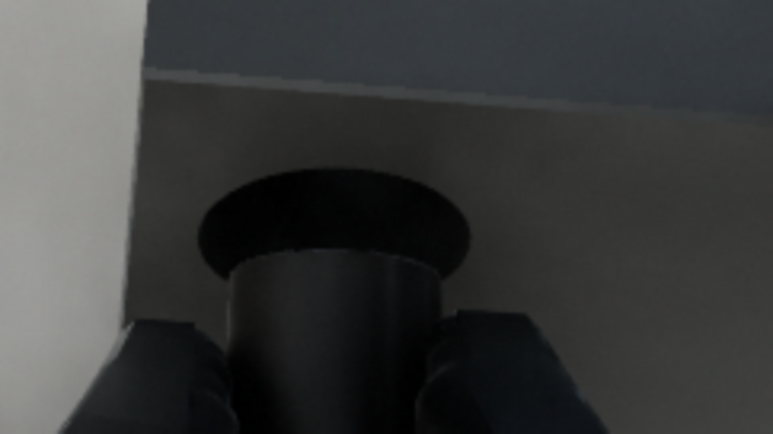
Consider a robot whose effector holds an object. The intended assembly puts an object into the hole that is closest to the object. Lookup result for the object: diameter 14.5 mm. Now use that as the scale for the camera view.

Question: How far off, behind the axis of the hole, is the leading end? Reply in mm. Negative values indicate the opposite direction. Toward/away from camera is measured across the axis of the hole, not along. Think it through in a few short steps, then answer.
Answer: Leading end at (336,277), hole at (334,242)
Gap along the axis ≈ 3.9 mm
Pushed straight in, it lands at (336,227)
Its miss has a component of 14.8 px toward the viewer
Scale that way ≈ 7.38 px/mm
Offset = 14.8 / 7.38 = 2.0 mm
=> -2.0

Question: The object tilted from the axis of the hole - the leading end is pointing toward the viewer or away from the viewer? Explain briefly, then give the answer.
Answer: If it were straight, the object would be seen about 61° from end-on
It's seen about 75° from end-on
Its back end leans 75 - 61 = 14° away from the viewer, so its leading end points toward the viewer
=> Toward
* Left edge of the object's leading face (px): (229,275)
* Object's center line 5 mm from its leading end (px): (334,351)
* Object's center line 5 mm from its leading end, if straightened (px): (335,345)
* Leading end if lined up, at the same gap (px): (334,291)
